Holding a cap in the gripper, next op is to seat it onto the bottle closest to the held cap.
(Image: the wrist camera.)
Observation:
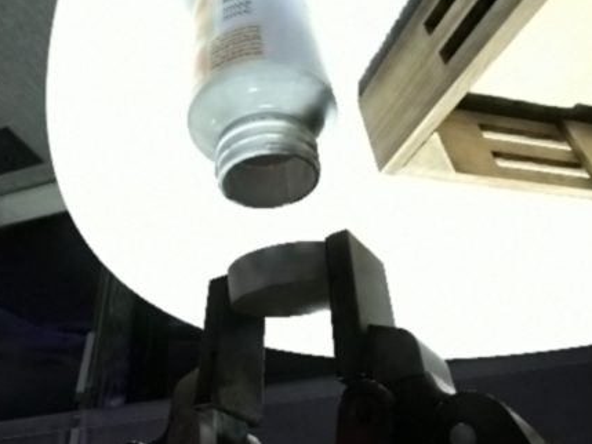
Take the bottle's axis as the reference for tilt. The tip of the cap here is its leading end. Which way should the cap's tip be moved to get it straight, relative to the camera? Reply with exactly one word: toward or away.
away
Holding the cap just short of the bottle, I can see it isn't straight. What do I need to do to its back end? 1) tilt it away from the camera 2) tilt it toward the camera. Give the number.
2
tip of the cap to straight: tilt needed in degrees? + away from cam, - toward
+6°
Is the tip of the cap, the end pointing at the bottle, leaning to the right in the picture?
No
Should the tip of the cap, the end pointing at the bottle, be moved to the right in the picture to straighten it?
Yes
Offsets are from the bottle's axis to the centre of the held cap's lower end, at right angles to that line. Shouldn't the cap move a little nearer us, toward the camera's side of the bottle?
Yes
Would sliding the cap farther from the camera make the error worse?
Yes
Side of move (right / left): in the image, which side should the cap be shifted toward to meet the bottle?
Left
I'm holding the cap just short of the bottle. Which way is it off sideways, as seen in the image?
Right.
